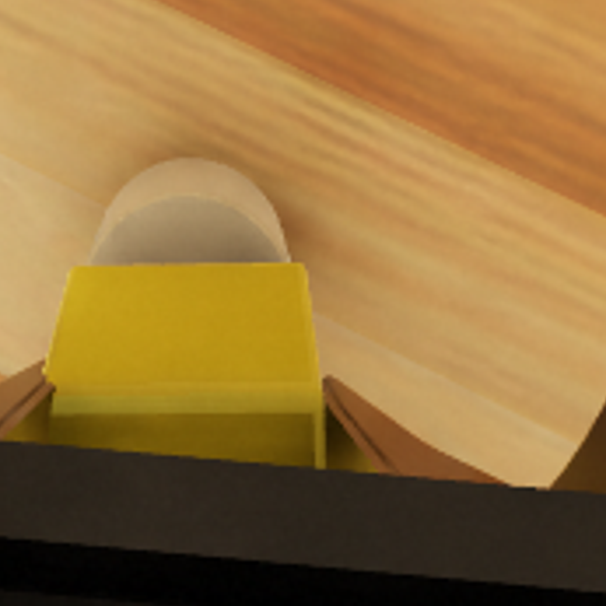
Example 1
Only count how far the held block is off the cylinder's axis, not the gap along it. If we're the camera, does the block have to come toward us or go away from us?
toward us

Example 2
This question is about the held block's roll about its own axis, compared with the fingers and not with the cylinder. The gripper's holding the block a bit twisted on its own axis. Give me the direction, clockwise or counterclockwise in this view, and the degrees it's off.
Counterclockwise, 5°

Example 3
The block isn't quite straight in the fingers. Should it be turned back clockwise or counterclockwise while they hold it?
It should be turned back clockwise, 5 degrees.

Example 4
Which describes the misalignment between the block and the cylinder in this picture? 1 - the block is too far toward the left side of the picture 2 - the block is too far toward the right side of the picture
2

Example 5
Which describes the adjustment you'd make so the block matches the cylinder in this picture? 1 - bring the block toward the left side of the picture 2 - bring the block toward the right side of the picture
1

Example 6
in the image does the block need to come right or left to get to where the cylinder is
left

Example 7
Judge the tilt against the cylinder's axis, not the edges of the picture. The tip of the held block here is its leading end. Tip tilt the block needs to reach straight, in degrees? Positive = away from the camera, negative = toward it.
+13°
